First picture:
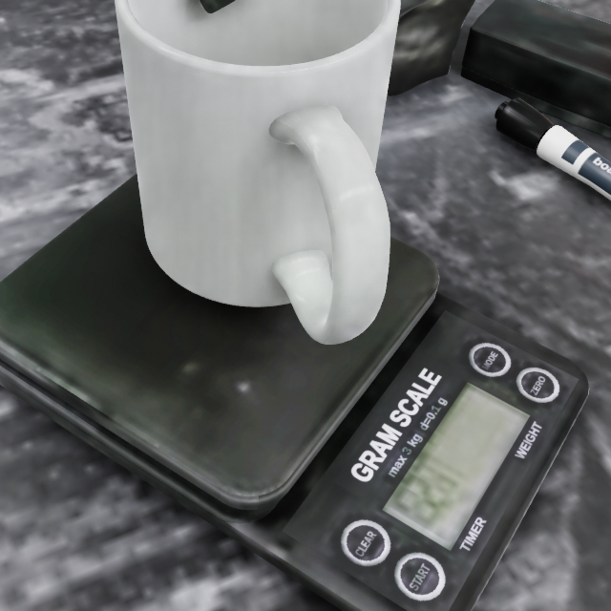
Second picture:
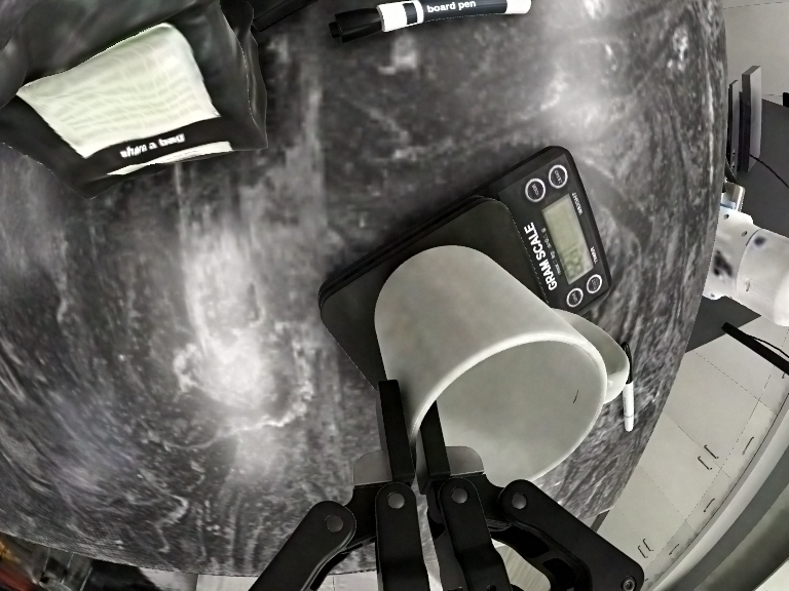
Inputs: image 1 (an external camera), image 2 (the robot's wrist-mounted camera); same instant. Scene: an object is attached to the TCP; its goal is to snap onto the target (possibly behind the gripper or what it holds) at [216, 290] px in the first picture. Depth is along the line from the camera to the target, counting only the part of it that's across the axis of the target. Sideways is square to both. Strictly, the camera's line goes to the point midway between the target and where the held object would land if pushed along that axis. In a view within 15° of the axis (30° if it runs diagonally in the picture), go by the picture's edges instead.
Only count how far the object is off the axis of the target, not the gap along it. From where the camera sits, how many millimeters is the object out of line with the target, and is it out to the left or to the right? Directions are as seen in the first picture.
13.4 mm, to the right
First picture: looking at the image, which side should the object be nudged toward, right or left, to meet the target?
left
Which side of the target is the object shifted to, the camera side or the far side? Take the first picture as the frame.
The far side, 19.8 mm.
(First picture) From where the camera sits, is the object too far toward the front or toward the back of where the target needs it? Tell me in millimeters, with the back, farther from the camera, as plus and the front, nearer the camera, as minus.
+19.8 mm
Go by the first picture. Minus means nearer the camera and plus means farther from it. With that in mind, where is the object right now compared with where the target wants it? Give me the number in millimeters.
+19.8 mm
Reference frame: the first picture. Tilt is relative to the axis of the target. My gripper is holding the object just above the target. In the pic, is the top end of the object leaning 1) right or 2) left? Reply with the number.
2
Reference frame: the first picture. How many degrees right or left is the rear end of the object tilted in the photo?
2° left.
